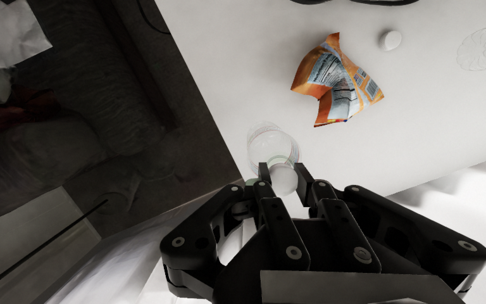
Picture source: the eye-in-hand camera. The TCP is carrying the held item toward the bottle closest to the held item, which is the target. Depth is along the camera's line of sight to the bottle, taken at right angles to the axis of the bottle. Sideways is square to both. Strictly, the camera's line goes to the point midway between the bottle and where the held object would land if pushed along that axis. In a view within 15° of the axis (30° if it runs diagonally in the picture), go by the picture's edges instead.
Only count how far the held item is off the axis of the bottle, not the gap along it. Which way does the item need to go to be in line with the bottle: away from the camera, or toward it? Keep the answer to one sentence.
It needs to go toward the camera.
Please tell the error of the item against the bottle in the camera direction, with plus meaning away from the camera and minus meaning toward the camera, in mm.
+1.7 mm
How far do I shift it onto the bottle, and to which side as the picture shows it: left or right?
2.3 mm to the right
